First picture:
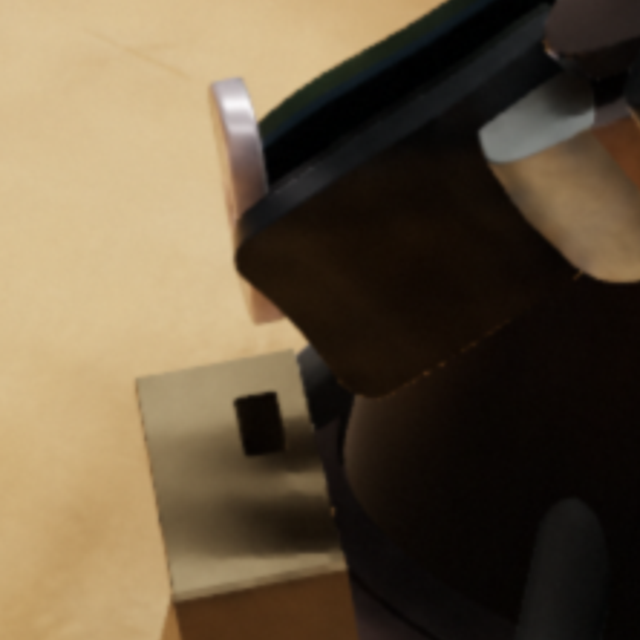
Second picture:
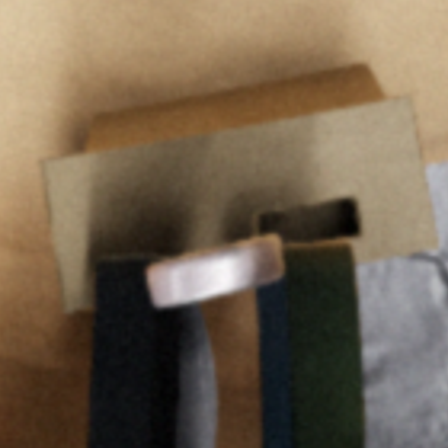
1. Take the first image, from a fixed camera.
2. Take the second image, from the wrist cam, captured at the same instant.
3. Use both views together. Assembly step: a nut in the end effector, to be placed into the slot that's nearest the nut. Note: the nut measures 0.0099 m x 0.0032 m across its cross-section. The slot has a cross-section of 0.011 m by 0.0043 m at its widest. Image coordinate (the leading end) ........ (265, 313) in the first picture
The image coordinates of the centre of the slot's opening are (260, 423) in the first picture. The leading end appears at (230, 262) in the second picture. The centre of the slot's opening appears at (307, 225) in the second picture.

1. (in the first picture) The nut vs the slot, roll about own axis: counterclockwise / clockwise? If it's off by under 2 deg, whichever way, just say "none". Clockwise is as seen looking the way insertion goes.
counterclockwise
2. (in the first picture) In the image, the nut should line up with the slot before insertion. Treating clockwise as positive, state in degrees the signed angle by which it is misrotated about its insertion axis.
-4°
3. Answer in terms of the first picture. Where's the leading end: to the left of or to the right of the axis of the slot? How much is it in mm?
right, 2.2 mm
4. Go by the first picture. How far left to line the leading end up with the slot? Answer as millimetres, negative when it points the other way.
2.2
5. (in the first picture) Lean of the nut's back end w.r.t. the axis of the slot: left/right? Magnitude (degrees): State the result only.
0 deg
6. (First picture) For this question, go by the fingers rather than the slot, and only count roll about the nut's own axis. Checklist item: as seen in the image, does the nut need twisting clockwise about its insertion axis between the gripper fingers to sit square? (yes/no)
Yes
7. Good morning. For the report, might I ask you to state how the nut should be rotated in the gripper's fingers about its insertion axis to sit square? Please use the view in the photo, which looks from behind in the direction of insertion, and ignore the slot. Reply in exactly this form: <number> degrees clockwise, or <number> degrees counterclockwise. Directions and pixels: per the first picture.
10 degrees clockwise
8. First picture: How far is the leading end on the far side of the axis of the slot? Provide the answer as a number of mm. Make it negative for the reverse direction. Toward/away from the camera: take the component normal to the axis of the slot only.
-7.0
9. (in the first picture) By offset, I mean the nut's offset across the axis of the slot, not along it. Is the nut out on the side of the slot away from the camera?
No
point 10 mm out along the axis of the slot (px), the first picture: (245, 336)
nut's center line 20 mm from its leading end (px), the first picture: (235, 127)
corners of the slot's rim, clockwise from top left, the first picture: (232, 398), (275, 390), (289, 449), (245, 458)
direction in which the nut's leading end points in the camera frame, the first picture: [0.11, 0.85, 0.51]
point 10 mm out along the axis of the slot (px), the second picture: (306, 226)
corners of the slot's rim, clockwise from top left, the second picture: (249, 214), (356, 194), (364, 236), (257, 255)
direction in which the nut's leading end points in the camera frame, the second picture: [0.09, 0.22, 0.97]
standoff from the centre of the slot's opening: 16.4 mm
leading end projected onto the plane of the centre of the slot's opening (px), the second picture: (241, 257)
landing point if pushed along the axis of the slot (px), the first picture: (290, 459)
